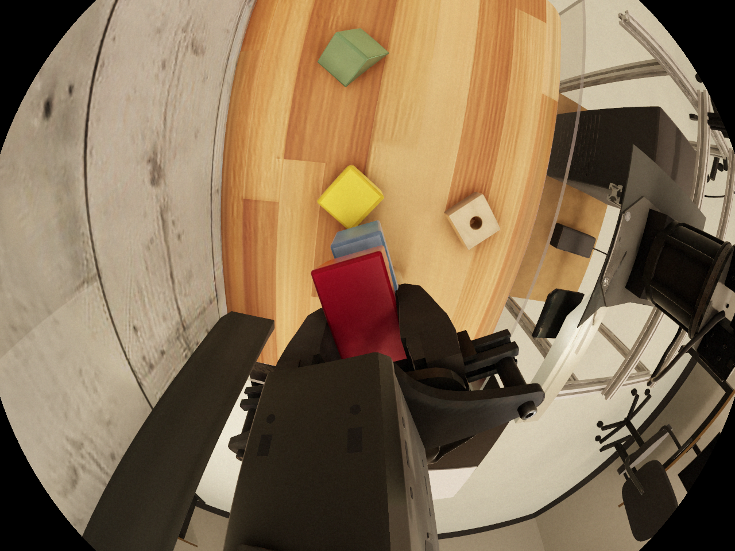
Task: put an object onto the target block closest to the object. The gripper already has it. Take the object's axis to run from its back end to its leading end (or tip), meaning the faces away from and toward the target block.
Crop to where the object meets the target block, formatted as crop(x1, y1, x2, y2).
crop(200, 210, 430, 440)
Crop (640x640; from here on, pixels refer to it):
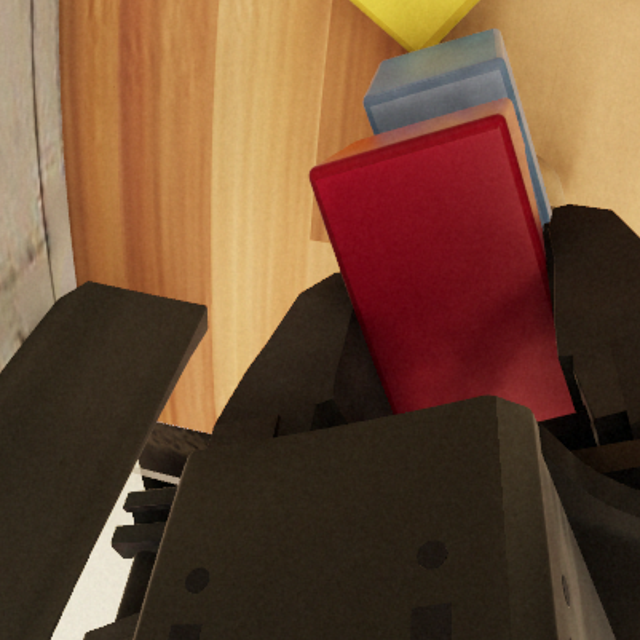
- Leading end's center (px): (478, 277)
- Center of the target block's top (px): (477, 221)
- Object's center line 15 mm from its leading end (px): (472, 307)
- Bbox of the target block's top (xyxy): [358, 57, 580, 355]
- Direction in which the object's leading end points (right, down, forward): [0.09, -0.21, 0.97]
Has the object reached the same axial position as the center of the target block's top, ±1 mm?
No
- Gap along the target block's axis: 12 mm
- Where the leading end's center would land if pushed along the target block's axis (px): (478, 244)
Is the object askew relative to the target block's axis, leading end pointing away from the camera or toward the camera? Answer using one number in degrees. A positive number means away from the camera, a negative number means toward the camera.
12
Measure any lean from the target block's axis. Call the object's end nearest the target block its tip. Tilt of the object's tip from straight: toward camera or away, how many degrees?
Away, 12°
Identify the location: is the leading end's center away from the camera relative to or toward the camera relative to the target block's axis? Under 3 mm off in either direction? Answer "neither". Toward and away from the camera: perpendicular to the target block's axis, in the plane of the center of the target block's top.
Away
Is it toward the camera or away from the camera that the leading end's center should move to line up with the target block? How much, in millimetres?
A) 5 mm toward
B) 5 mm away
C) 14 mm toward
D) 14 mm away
A
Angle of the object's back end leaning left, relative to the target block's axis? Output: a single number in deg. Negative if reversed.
4
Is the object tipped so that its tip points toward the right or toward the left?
Its tip points toward the right.
